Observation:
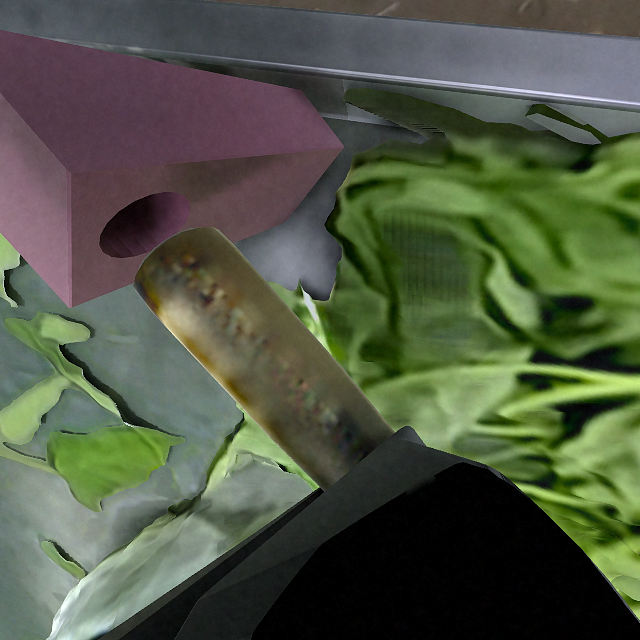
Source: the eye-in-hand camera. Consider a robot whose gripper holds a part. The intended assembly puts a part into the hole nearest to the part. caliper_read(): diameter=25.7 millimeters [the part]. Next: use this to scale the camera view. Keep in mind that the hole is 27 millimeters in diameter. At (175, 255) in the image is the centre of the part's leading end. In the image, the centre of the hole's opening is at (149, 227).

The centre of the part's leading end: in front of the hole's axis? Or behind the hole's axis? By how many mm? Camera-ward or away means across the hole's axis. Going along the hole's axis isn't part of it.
In front, 11.6 mm

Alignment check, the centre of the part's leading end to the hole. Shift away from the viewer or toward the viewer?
Away

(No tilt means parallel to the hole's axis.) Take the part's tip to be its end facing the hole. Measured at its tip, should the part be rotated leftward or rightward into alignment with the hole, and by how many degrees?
Rightward, 2°

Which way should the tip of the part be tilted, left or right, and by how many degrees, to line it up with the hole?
Right, 2 degrees

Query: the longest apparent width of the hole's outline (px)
100 px

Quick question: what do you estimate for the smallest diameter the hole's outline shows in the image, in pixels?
51 px

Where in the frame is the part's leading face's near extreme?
(160, 238)

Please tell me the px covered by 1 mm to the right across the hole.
3.6

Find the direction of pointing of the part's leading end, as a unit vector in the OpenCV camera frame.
[-0.65, -0.75, -0.09]

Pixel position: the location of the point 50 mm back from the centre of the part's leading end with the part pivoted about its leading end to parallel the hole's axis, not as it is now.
(301, 403)

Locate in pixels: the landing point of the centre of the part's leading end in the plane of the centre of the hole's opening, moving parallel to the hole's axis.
(133, 207)
